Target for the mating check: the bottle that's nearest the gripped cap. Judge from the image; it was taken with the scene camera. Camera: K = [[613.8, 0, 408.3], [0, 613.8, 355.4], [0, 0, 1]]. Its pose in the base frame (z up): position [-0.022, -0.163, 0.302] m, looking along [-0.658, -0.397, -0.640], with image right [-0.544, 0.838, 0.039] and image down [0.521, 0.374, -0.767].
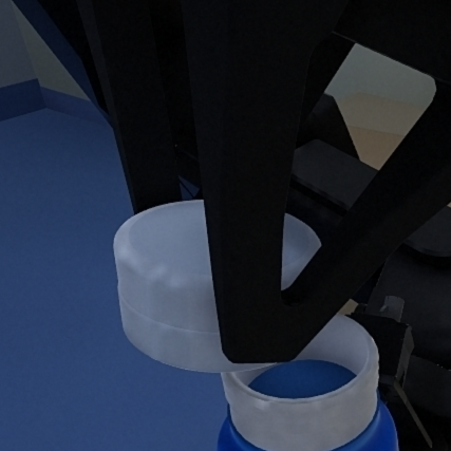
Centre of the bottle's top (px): (300, 351)
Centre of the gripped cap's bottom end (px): (224, 318)
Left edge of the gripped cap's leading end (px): (123, 320)
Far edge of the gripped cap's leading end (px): (221, 274)
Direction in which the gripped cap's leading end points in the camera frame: [-0.15, 0.82, 0.56]
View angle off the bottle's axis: 51 deg
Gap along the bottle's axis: 0.60 cm
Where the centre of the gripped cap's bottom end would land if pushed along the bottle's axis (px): (228, 340)
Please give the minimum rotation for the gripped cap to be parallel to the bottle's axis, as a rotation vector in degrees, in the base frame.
[2, 8, 0]
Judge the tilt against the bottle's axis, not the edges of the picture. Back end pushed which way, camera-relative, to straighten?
Toward the camera.
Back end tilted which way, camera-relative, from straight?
Away from the camera.
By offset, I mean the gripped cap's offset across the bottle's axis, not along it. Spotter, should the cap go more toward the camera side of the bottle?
Yes
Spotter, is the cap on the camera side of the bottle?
No
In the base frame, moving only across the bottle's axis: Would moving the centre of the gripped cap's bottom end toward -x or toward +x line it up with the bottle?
-x
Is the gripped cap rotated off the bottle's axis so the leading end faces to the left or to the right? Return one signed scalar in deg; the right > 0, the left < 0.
-7
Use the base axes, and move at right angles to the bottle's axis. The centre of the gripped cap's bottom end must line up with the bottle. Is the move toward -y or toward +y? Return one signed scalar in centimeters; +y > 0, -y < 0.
1.59
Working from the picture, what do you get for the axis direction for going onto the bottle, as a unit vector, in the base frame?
[0.00, 0.00, -1.00]
